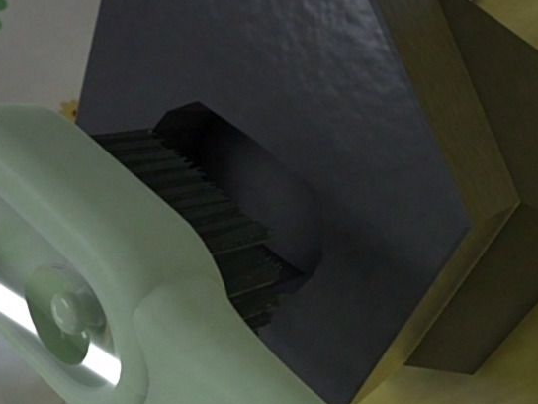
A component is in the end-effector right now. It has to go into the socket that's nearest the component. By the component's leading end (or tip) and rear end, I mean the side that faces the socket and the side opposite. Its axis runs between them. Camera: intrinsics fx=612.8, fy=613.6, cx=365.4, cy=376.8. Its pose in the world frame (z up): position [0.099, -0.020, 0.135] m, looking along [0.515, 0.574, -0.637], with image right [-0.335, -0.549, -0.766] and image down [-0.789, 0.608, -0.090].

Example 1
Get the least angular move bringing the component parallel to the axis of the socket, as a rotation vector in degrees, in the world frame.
[4, -3, 2]

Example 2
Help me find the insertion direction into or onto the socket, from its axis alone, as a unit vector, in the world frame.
[0.55, 0.00, -0.83]

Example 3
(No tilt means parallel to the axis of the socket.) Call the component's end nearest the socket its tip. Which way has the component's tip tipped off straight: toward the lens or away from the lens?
Toward the lens, by 6°.

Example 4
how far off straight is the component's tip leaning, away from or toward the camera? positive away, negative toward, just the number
-6°

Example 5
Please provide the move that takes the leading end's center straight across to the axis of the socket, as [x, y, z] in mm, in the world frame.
[6.9, 1.5, 4.6]

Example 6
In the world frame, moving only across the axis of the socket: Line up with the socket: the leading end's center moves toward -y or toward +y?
+y

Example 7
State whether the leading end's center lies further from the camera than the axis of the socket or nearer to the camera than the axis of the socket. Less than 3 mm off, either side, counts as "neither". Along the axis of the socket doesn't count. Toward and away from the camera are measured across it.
nearer

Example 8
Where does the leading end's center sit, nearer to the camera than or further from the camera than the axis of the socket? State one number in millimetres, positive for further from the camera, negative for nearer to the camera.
-6.3

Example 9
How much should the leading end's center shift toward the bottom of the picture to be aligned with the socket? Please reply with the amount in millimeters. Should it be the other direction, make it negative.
-5.6

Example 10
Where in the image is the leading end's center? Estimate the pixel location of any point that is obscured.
[194, 233]

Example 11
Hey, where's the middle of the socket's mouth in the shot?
[231, 199]

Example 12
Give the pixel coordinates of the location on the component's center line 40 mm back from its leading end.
[20, 275]

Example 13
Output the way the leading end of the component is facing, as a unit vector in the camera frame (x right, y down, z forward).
[0.54, -0.36, 0.76]

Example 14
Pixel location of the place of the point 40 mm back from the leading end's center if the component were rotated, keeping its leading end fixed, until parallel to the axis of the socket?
[32, 273]

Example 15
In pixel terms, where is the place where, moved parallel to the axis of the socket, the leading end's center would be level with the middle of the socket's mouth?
[256, 217]
